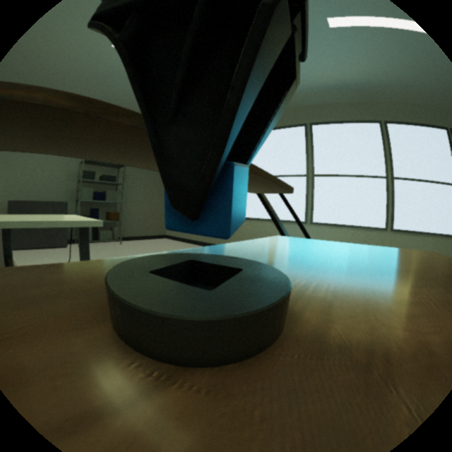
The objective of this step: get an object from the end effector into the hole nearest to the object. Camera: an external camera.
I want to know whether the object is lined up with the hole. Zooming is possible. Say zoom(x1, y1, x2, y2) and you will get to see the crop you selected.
zoom(120, 160, 300, 340)
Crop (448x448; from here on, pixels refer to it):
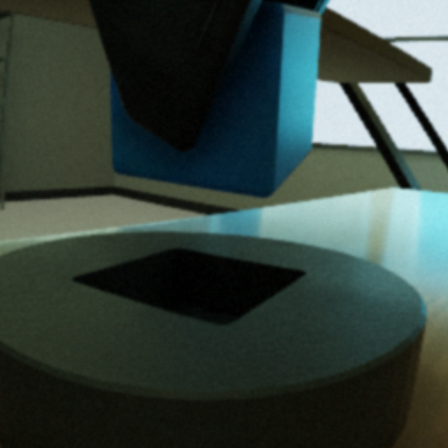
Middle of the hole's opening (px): (195, 277)
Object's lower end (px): (219, 163)
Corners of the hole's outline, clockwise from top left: (67, 278), (176, 247), (309, 271), (225, 326)
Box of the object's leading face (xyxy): [108, 137, 313, 202]
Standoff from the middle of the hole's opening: 22 mm
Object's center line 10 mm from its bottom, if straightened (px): (222, 108)
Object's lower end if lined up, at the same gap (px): (199, 162)
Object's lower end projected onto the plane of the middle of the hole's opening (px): (215, 277)

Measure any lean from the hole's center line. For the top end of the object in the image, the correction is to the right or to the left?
right

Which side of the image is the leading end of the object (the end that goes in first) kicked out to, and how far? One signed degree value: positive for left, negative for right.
-2°

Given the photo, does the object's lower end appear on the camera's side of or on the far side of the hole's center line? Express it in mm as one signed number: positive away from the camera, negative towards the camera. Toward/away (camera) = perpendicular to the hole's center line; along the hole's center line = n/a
1

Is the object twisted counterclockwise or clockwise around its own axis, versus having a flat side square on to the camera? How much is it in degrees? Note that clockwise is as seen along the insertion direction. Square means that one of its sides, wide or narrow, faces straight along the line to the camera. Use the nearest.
Clockwise, 22°

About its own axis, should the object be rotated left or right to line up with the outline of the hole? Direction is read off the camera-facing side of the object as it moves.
Left

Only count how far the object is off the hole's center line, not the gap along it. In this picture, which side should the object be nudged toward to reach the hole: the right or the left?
It should be nudged toward the left.

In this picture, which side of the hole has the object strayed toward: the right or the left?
It has strayed toward the right.

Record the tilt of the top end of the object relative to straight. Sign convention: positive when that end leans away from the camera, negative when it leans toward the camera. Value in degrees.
-13°
